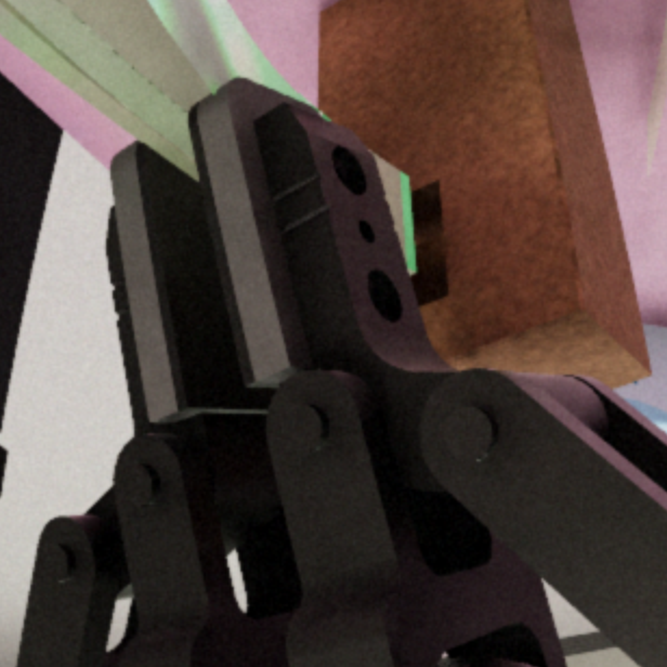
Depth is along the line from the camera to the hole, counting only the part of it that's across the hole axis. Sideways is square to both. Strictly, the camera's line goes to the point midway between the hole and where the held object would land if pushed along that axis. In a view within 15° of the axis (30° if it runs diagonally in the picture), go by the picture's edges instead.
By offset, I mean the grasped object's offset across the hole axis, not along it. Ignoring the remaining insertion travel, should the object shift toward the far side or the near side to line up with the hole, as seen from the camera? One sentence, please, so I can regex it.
It should shift toward the near side.
